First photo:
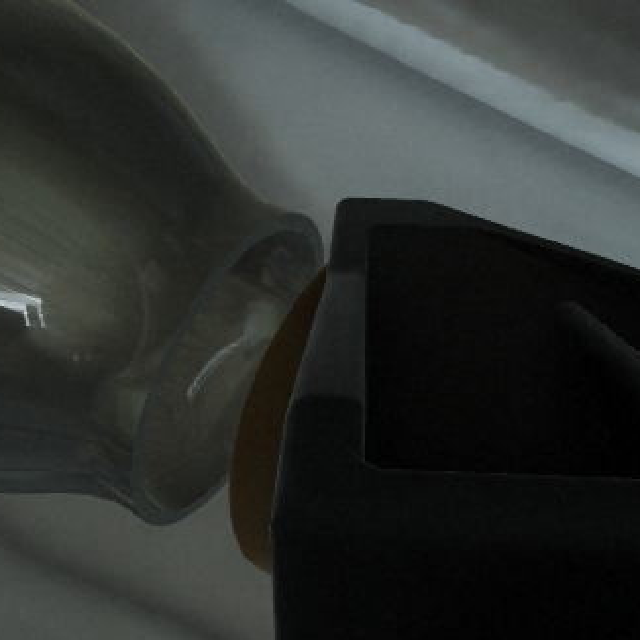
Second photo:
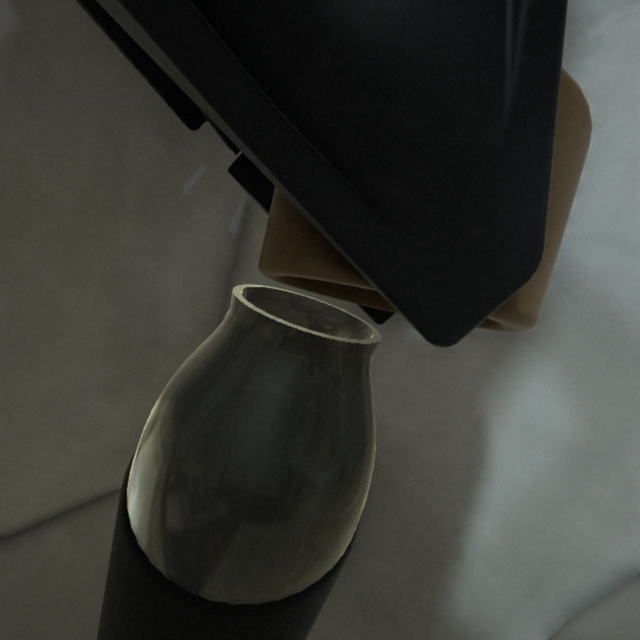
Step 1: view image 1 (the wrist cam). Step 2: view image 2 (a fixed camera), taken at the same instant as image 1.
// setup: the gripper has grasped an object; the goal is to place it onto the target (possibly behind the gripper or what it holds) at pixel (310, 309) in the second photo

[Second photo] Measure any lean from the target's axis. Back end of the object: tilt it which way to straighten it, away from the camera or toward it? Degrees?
Toward the camera, 10°

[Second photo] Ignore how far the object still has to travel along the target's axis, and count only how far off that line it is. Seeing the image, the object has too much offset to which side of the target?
The right

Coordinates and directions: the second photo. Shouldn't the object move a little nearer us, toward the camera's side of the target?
No

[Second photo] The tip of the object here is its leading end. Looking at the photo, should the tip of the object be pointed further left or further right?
It should be pointed further left.
